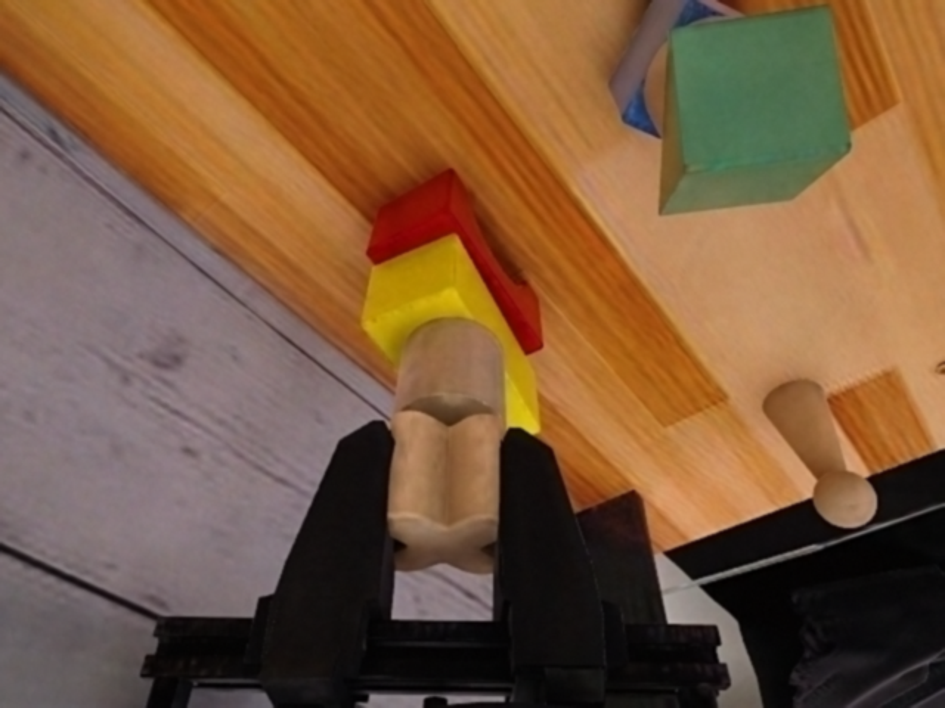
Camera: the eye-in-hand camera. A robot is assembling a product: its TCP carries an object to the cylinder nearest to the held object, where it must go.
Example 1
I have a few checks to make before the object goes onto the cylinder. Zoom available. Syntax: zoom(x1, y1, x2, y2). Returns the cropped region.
zoom(300, 310, 560, 570)
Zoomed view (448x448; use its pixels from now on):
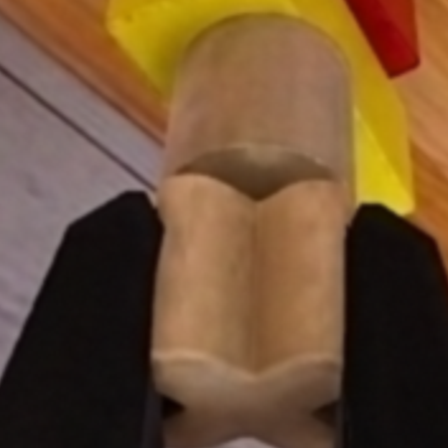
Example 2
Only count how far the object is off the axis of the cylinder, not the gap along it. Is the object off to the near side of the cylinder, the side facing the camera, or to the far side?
near
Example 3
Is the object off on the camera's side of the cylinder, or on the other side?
the camera's side
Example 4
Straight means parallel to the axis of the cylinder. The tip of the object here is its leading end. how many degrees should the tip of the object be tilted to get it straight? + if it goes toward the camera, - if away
-7°
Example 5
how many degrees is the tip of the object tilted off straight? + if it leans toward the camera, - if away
+7°
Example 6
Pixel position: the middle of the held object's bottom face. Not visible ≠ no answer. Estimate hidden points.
(254, 235)
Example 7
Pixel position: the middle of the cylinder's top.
(256, 217)
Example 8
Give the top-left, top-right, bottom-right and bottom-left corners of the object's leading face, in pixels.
(154, 171), (360, 180), (341, 289), (161, 283)
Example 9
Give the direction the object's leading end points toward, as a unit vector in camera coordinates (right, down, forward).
[0.01, -0.74, 0.67]
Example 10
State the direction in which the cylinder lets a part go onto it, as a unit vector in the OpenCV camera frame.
[0.01, -0.65, 0.76]
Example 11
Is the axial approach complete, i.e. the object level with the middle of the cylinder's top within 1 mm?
No
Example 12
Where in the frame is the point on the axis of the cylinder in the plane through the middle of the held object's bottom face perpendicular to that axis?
(254, 250)
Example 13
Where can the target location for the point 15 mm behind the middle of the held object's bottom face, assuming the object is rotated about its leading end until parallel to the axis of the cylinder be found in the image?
(249, 327)
